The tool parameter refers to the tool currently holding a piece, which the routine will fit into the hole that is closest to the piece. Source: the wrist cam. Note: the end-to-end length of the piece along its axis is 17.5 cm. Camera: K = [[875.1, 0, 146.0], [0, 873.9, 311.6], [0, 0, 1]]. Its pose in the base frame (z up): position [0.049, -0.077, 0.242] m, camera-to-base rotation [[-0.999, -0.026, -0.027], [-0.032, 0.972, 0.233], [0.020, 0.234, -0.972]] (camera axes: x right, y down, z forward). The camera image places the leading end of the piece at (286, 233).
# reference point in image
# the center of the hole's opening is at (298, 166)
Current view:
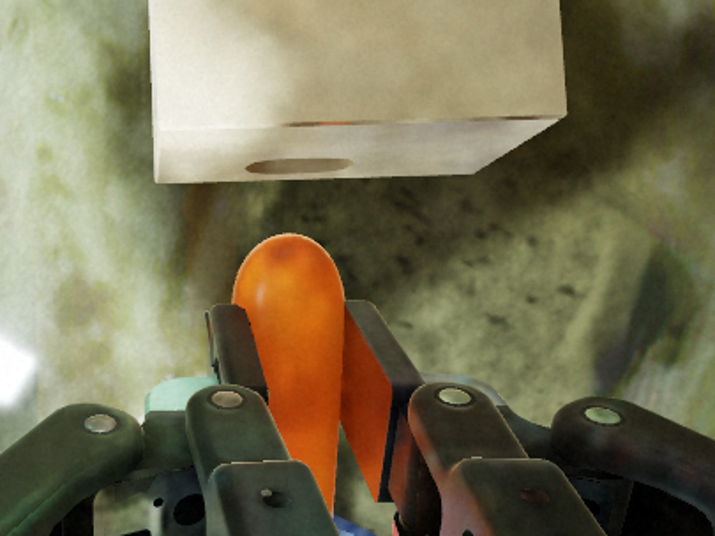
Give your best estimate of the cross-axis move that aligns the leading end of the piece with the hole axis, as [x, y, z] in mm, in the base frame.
[-5.4, 3.3, -11.1]

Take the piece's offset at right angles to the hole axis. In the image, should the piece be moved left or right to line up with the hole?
Right

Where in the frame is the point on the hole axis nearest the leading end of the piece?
(302, 242)

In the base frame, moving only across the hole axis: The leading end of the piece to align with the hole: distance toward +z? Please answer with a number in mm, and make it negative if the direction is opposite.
-11

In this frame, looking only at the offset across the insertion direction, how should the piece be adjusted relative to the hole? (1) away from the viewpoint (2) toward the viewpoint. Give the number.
1

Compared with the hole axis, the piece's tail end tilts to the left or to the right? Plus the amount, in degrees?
0°

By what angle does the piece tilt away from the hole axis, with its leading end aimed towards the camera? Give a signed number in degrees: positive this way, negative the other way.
5

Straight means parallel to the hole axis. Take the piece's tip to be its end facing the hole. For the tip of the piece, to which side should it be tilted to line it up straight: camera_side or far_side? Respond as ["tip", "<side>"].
["tip", "far_side"]

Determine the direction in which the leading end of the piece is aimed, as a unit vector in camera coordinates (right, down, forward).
[-0.04, -1.00, -0.01]

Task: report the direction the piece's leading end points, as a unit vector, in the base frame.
[0.07, -0.97, -0.22]

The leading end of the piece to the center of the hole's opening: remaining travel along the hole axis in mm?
16 mm

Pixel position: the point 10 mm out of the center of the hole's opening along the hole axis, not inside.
(301, 214)

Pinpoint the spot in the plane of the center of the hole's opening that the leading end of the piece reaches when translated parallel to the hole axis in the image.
(283, 152)

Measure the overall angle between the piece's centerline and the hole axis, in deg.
5
